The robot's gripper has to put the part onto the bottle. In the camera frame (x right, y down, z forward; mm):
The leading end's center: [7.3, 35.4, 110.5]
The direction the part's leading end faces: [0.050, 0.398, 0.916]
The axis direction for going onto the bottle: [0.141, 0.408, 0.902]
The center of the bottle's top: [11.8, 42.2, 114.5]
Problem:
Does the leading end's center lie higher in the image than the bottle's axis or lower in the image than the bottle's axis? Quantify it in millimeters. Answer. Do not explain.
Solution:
5 mm higher
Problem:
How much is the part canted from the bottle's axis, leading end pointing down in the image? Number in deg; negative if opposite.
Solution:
-1
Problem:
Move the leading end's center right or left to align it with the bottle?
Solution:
right
